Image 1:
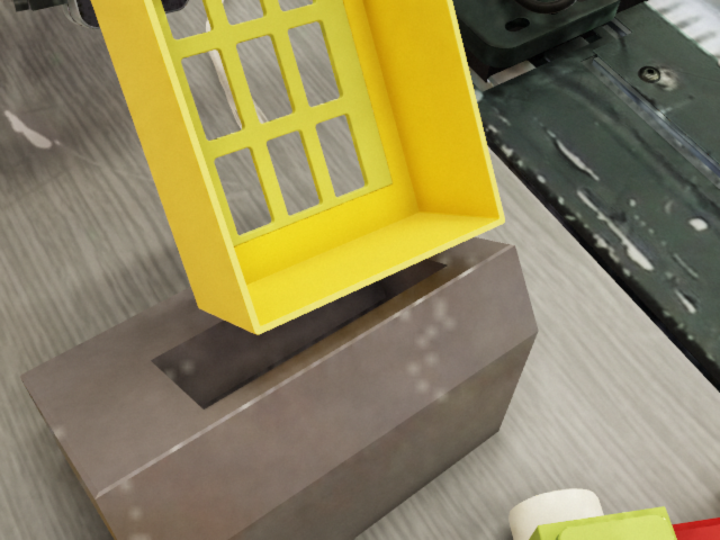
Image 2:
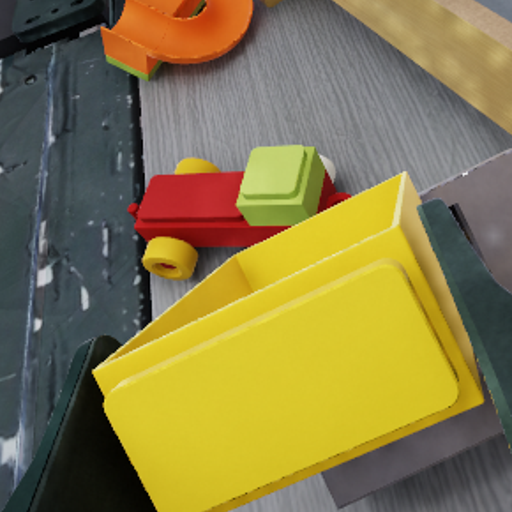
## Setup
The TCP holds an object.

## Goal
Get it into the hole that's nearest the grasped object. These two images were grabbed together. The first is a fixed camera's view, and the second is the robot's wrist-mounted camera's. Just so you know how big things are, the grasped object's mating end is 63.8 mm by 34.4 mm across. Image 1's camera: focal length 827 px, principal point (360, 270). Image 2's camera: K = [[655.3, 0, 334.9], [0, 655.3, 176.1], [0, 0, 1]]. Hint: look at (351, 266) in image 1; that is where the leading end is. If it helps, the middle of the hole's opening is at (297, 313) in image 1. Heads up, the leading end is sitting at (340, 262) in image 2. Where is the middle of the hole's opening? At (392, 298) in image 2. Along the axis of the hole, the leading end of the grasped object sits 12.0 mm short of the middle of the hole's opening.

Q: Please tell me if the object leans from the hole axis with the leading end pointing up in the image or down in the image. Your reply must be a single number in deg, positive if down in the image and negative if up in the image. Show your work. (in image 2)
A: Leading end at (340, 262)
50 mm back along its center line: (317, 308)
If it were straight, that would be at (328, 285)
The difference has a component of 22.4 px down in the image
At about 4.09 px/mm, that's 22.4 / 4.09 = 5.5 mm
Its back end leans asin(5.5 / 50) = 6° that way, so its leading end points up in the image
=> -6
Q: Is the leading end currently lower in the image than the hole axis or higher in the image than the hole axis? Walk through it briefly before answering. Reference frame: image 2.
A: Leading end at (340, 262), hole at (392, 298)
Gap along the axis ≈ 12.0 mm
Pushed straight in, it lands at (342, 258)
Its miss has a component of 39.5 px up in the image
Scale that way ≈ 2.97 px/mm
Offset = 39.5 / 2.97 = 13.3 mm
=> higher
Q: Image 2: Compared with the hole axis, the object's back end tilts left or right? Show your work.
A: Leading end at (340, 262)
50 mm back along its center line: (317, 308)
If it were straight, that would be at (328, 285)
The difference has a component of 10.5 px left
At about 4.07 px/mm, that's 10.5 / 4.07 = 2.6 mm
Its back end leans asin(2.6 / 50) = 3° that way, so its leading end points right
=> left
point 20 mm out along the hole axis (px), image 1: (268, 240)
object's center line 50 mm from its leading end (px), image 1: (285, 43)
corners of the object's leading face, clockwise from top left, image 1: (196, 310), (421, 215), (508, 222), (256, 336)
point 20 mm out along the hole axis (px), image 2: (393, 309)
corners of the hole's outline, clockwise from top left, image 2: (278, 289), (457, 202), (509, 306), (327, 392)
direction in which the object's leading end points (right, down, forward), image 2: [0.12, -0.10, 0.99]
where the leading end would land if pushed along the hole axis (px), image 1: (368, 312)
